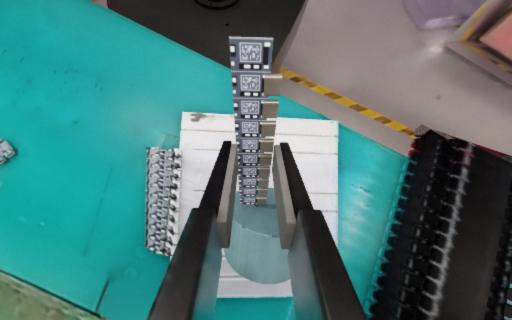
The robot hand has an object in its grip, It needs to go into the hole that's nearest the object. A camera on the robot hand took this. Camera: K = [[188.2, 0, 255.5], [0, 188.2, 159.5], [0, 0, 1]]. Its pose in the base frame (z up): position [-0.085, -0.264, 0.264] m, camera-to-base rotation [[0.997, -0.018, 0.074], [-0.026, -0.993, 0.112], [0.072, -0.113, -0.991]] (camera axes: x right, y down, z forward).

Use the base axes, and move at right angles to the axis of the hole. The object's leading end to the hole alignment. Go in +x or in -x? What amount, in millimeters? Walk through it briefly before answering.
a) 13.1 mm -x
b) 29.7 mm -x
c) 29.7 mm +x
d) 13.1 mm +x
Move right ≈ 13.0 mm, along [0.98, -0.16, 0.12]
Move away from the camera ≈ 1.9 mm, along [0.17, 0.41, -0.90]
x: 13.0 × 0.98 + 1.9 × 0.17 = 13.1 mm
Final answer: d
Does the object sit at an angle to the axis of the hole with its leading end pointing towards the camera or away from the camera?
Away
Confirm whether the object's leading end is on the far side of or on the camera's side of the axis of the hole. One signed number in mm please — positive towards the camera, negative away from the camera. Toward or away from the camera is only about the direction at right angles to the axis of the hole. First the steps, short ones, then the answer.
Leading end at (252, 204), hole at (269, 206)
Gap along the axis ≈ 1.1 mm
Pushed straight in, it lands at (252, 205)
Its miss has a component of 1.4 px towards the camera
Scale that way ≈ 0.71 px/mm
Offset = 1.4 / 0.71 = 2.0 mm
Final answer: +2.0
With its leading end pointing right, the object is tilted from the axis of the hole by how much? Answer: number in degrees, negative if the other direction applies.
+2
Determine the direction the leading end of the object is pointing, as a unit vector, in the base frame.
[0.03, -0.60, -0.80]
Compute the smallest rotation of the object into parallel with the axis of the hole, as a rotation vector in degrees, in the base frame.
[-27, 5, -5]
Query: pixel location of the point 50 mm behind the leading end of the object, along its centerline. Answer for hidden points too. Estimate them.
(253, 158)
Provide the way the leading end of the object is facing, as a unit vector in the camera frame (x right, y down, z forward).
[-0.01, 0.69, 0.73]
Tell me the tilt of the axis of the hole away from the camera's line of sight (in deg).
58°
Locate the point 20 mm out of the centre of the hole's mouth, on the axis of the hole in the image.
(273, 182)
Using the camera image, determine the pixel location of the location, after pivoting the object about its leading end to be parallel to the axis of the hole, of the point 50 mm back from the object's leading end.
(260, 139)
